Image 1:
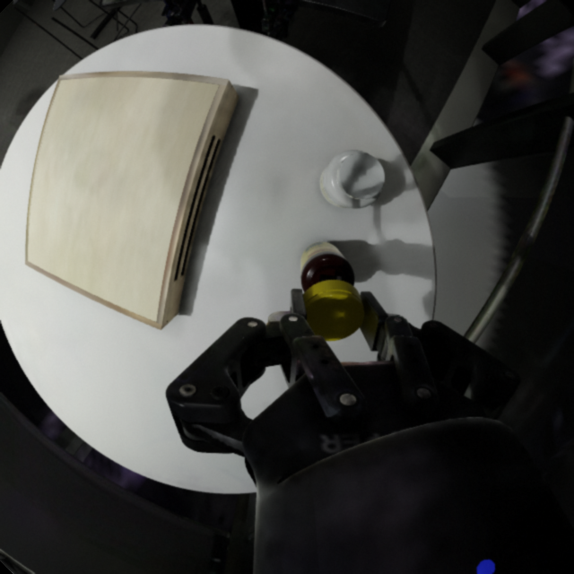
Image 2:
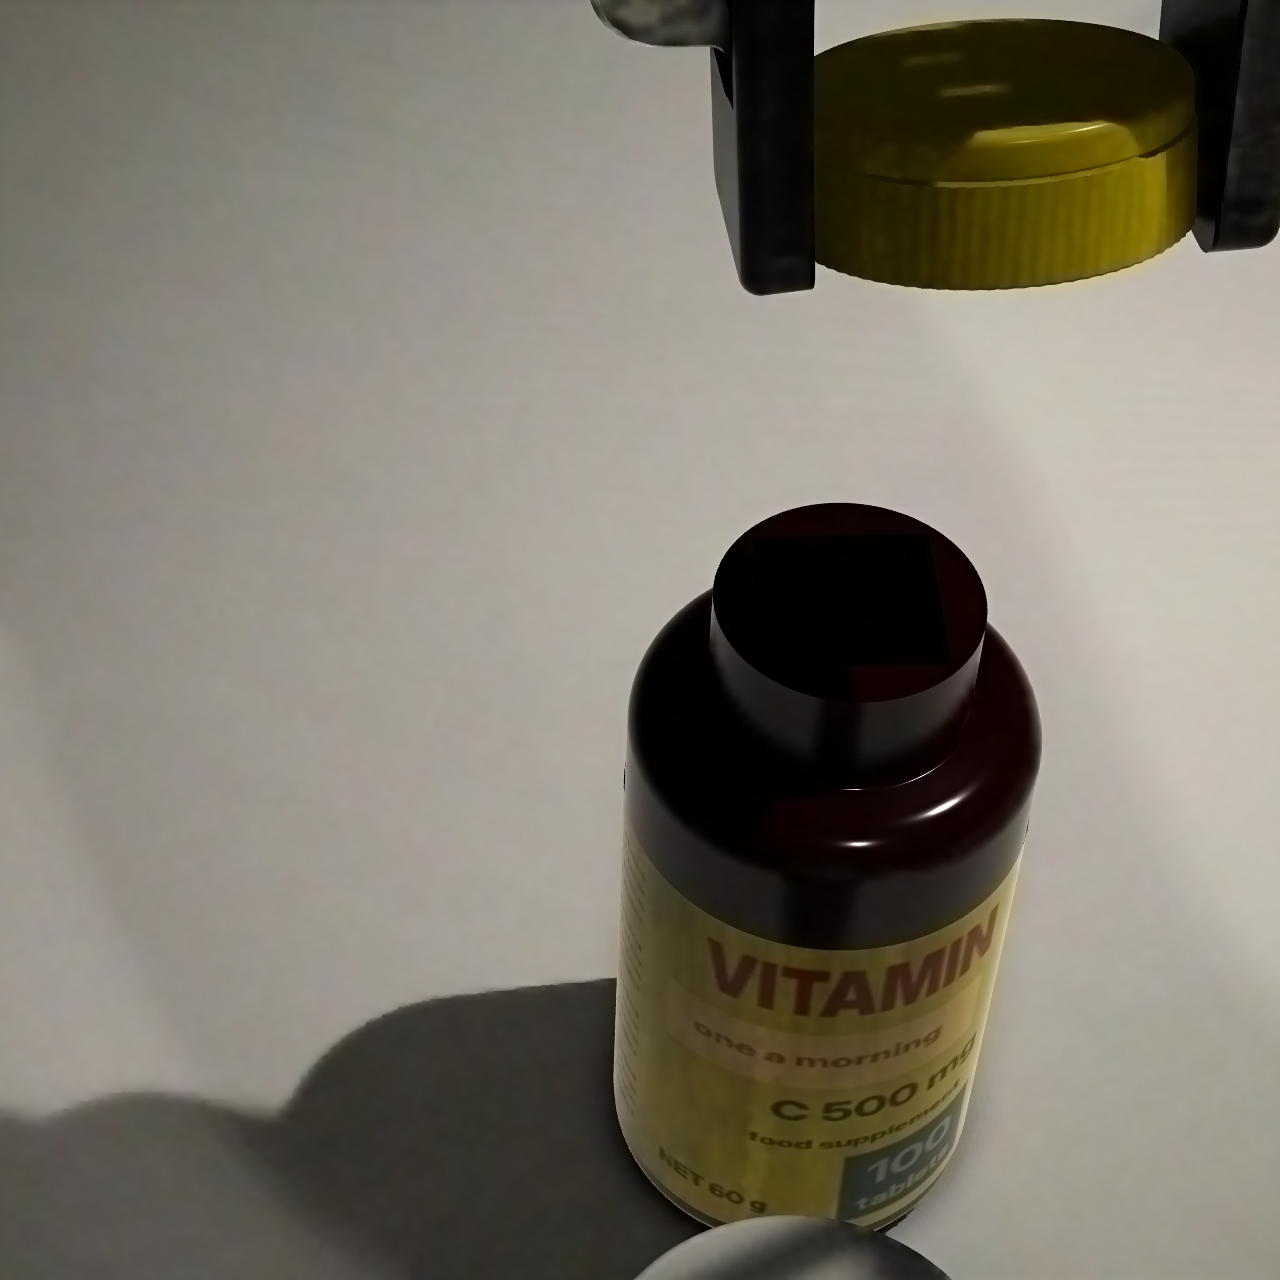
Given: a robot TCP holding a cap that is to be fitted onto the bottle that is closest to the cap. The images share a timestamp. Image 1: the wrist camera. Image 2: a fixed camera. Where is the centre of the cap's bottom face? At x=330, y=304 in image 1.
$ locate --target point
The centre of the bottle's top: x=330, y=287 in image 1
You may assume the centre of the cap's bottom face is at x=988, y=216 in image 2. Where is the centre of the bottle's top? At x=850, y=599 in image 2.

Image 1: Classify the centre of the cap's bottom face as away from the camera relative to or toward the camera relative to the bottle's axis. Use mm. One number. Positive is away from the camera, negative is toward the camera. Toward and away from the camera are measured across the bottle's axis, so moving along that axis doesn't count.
-8.9
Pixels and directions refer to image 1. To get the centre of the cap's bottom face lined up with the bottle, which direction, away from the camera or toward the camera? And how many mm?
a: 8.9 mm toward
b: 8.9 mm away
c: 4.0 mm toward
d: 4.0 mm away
b
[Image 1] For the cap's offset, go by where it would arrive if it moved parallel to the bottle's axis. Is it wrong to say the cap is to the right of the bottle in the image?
Yes
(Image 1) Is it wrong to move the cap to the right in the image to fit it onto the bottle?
No
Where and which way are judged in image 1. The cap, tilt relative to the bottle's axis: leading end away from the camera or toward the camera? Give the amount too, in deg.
19° toward
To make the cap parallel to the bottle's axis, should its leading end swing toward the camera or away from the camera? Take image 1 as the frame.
Away
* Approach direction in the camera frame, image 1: [0.05, -0.30, 0.95]
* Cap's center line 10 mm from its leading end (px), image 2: x=987, y=117
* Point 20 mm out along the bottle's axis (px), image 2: x=865, y=475
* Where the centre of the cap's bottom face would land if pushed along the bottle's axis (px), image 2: x=922, y=636
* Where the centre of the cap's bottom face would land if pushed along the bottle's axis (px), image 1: x=322, y=279
